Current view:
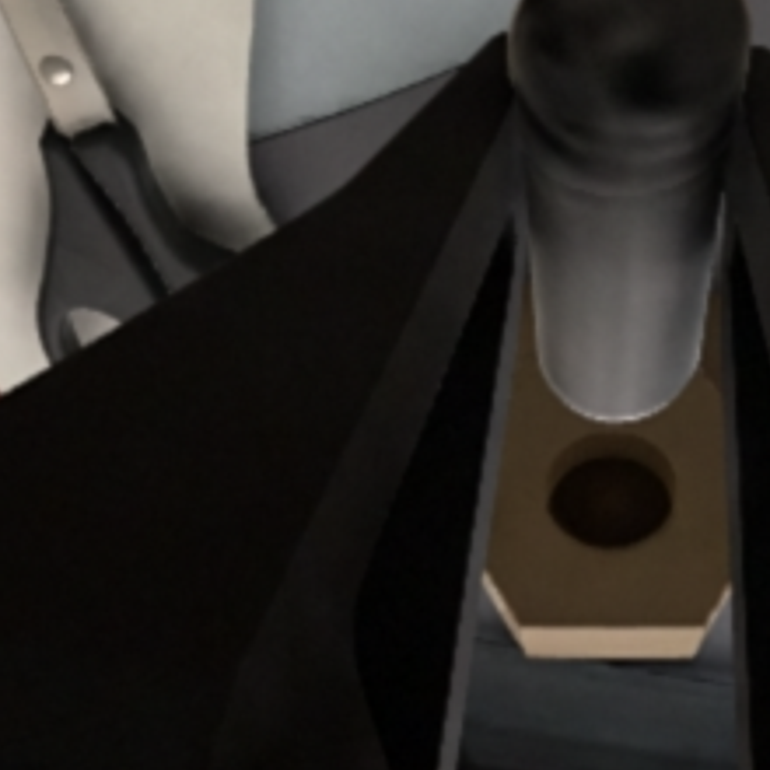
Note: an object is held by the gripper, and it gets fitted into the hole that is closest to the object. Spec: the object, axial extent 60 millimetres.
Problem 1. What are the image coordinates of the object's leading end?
[616, 364]
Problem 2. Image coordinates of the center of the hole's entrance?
[610, 488]
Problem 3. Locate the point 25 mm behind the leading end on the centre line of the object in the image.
[618, 249]
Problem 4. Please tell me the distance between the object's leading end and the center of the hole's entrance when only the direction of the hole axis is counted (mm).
64.4
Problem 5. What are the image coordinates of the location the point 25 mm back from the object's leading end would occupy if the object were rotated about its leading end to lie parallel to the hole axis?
[621, 264]
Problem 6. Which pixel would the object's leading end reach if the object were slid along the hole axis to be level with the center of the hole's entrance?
[607, 518]
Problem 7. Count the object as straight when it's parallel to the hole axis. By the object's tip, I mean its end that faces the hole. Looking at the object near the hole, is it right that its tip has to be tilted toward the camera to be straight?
No
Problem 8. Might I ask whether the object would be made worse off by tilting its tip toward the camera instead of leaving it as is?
Yes
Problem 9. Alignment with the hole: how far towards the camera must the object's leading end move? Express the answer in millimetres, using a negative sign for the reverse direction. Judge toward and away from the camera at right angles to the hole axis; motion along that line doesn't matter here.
-4.7
